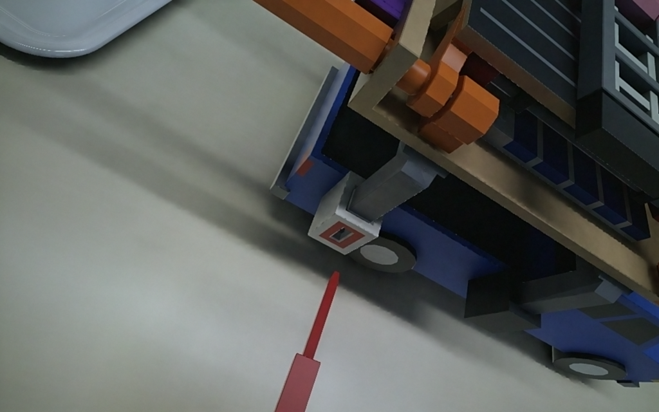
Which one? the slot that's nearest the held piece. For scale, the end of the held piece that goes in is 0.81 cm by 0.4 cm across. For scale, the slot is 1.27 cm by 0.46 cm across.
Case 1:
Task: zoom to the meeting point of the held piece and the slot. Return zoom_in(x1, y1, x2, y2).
zoom_in(250, 180, 410, 340)
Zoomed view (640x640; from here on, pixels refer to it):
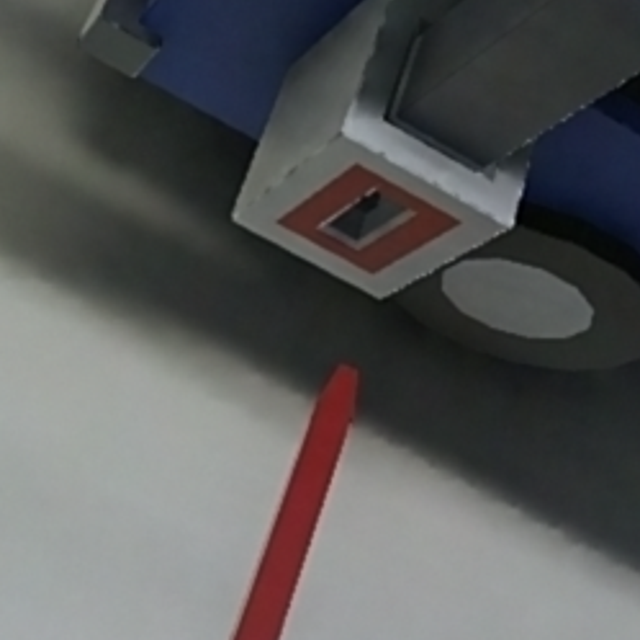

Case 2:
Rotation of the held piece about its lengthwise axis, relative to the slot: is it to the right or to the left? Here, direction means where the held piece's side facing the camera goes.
Left

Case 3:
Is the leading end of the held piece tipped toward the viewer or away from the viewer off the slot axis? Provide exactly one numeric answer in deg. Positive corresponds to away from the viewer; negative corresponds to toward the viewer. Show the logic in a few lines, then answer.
Leading end at [344, 376]
20 mm back along its center line: [281, 556]
If it were straight, that would be at [283, 556]
The difference has a component of 0.9 px away from the viewer
At about 2.82 px/mm, that's 0.9 / 2.82 = 0.3 mm
Its back end leans asin(0.3 / 20) = 1° that way, so its leading end points toward the viewer
Answer: -1

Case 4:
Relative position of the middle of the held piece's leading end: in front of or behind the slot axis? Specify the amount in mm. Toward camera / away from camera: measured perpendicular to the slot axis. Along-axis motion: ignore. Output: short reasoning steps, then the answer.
Leading end at [344, 376], slot at [365, 221]
Gap along the axis ≈ 19.6 mm
Pushed straight in, it lands at [397, 221]
Its miss has a component of 10.9 px toward the viewer
Scale that way ≈ 4.21 px/mm
Offset = 10.9 / 4.21 = 2.6 mm
Answer: In front, 2.6 mm

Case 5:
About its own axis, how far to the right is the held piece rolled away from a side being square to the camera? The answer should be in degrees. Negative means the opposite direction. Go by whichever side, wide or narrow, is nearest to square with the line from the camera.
3

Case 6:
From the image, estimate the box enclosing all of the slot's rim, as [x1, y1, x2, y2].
[320, 192, 413, 249]

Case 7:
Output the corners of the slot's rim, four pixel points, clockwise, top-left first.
[320, 229], [375, 192], [413, 214], [356, 249]

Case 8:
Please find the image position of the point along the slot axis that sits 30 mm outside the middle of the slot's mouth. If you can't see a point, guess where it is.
[279, 463]

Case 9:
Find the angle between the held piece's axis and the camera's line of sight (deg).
68°
